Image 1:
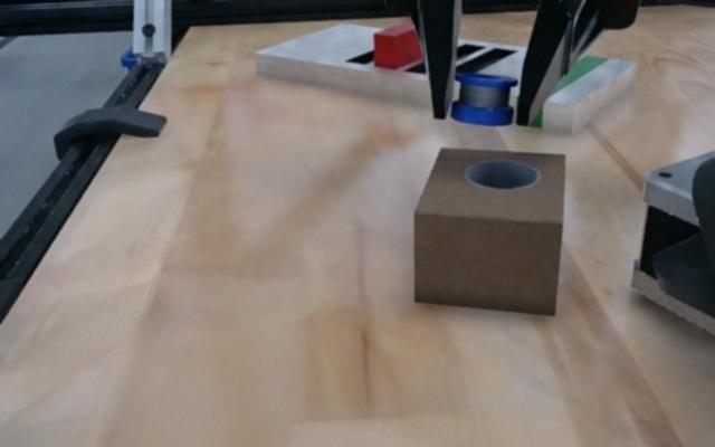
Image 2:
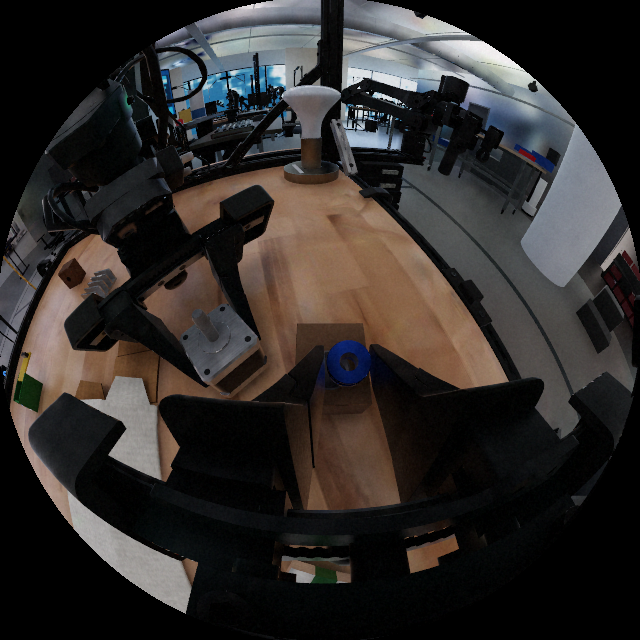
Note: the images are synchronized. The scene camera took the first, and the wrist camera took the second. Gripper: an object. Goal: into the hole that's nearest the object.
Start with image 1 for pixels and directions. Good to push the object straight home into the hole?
Not yet. Tilt the object's tail end 5 deg left and 10 deg towards the camera, pivoting on its leading end. Move the object 7.4 mm right and 5.7 mm towards the camera. Then guide it straight in.

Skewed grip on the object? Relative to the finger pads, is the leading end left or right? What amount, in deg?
Left, 1 deg
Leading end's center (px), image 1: (481, 120)
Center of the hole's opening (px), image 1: (502, 174)
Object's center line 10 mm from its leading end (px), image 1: (485, 89)
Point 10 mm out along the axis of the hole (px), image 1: (503, 145)
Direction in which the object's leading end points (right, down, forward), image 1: [-0.08, 0.95, 0.29]
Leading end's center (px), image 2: (347, 367)
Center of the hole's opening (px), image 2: (329, 369)
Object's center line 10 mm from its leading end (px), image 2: (348, 363)
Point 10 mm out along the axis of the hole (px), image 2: (330, 362)
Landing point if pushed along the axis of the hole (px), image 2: (343, 377)
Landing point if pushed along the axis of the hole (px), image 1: (479, 167)
